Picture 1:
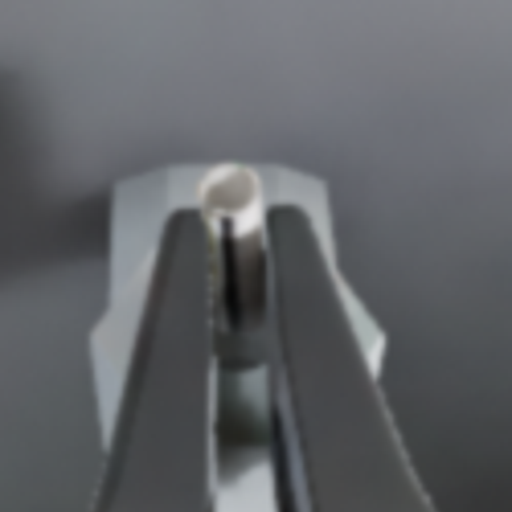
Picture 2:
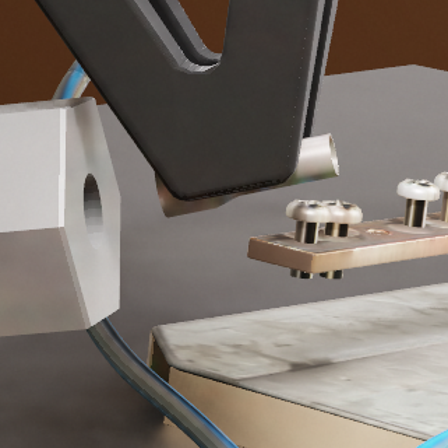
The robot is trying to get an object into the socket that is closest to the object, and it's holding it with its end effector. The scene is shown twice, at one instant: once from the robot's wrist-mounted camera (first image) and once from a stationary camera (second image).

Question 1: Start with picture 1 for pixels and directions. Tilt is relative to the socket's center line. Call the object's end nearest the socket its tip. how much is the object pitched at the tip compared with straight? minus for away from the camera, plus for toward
-6°
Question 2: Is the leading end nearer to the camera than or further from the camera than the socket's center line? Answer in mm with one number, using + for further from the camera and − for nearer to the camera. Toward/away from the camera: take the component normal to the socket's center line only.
-2
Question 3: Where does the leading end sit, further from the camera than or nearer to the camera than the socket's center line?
nearer
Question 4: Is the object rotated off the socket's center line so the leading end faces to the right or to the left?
right
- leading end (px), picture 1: [239, 302]
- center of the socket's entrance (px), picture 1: [237, 333]
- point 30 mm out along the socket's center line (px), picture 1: [243, 145]
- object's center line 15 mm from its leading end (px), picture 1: [232, 223]
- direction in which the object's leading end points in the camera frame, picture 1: [-0.05, 0.45, 0.89]
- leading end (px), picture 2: [161, 188]
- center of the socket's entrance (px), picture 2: [93, 211]
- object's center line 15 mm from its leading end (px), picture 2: [286, 164]
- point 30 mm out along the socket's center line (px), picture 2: [343, 188]
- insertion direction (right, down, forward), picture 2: [-0.98, 0.08, 0.19]
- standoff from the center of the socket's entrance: 9 mm
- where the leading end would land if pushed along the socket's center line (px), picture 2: [91, 195]
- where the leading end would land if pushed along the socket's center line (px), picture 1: [238, 349]
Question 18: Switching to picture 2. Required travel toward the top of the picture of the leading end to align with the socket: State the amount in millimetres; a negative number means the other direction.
-2
